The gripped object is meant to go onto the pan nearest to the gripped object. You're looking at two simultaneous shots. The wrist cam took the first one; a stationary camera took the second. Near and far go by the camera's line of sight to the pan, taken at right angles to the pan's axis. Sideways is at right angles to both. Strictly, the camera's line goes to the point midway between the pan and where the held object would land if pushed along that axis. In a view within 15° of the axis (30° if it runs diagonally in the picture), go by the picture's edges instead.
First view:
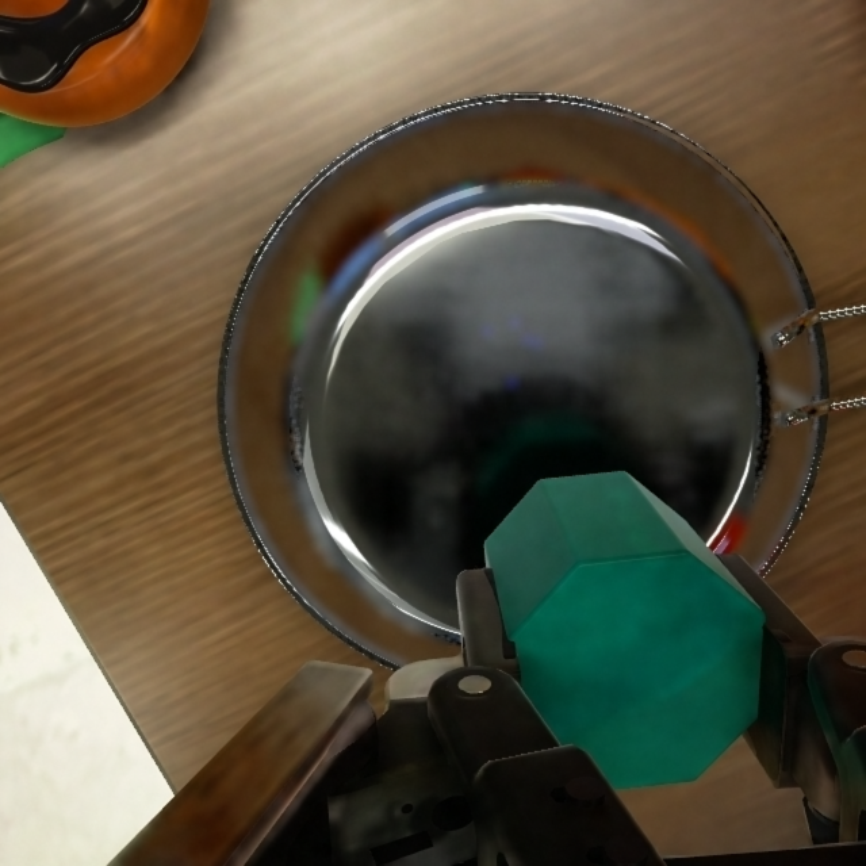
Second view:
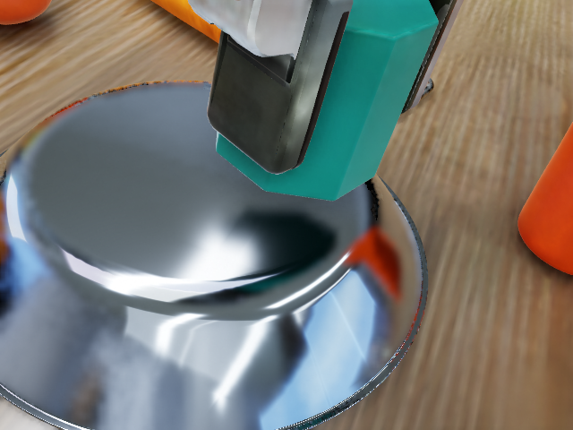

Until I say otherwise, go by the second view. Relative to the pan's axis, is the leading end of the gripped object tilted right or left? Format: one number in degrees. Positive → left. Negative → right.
5.0
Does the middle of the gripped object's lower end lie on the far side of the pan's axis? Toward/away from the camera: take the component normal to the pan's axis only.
no
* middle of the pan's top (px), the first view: (525, 435)
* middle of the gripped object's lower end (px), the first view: (587, 570)
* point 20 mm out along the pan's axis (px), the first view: (533, 456)
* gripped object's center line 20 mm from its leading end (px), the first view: (610, 617)
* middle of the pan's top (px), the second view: (200, 168)
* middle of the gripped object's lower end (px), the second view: (295, 145)
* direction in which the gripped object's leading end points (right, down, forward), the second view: [-0.22, 0.72, 0.66]
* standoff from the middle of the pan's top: 1.75 cm
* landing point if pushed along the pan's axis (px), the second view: (284, 200)
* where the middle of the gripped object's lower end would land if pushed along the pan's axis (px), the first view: (575, 542)
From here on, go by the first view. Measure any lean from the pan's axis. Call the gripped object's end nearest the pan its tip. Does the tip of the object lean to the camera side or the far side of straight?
It leans to the camera side, by 4.9°.
